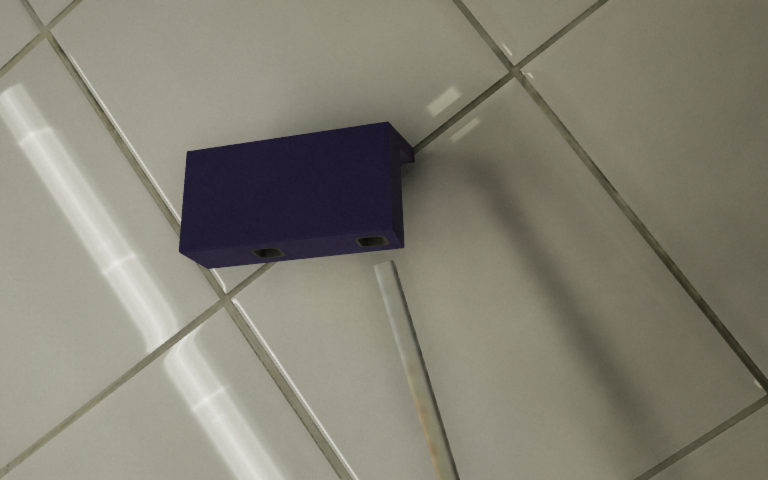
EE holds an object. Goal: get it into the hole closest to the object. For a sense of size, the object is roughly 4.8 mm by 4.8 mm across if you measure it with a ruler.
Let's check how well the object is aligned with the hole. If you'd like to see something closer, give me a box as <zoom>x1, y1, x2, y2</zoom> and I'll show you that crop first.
<zoom>320, 210, 460, 350</zoom>
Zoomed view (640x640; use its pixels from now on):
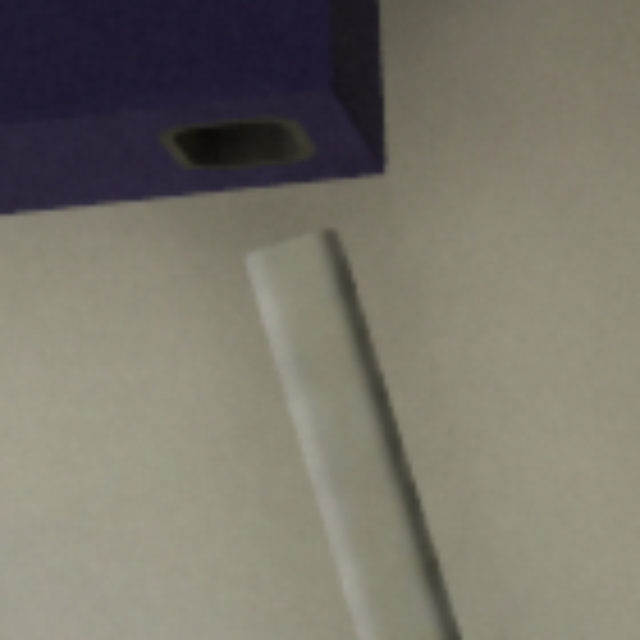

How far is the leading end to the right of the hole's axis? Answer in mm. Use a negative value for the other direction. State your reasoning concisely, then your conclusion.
Leading end at (293, 249), hole at (238, 144)
Gap along the axis ≈ 5.1 mm
Pushed straight in, it lands at (290, 154)
Its miss has a component of 51.9 px right
Scale that way ≈ 19.6 px/mm
Offset = 51.9 / 19.6 = 2.6 mm
Final answer: 2.6

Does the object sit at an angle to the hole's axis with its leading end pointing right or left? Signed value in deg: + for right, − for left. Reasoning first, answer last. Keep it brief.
Leading end at (293, 249)
10 mm back along its center line: (350, 437)
If it were straight, that would be at (301, 442)
The difference has a component of 49.7 px right
At about 20.12 px/mm, that's 49.7 / 20.12 = 2.5 mm
Its rear end leans asin(2.5 / 10) = 14° that way, so its leading end points left
Final answer: -14

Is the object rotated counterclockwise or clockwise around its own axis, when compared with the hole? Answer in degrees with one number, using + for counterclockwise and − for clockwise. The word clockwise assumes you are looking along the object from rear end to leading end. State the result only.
-3

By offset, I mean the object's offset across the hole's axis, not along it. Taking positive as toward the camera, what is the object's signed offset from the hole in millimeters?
-1.8 mm

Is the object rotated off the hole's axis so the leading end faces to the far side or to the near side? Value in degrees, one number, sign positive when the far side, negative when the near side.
-5

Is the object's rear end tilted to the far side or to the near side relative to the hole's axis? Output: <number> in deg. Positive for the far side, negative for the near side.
5

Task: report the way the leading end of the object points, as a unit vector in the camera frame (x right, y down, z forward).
[-0.28, -0.93, 0.25]

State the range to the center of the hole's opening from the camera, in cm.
14.3 cm

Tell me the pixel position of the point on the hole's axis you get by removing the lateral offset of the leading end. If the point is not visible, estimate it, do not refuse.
(240, 240)
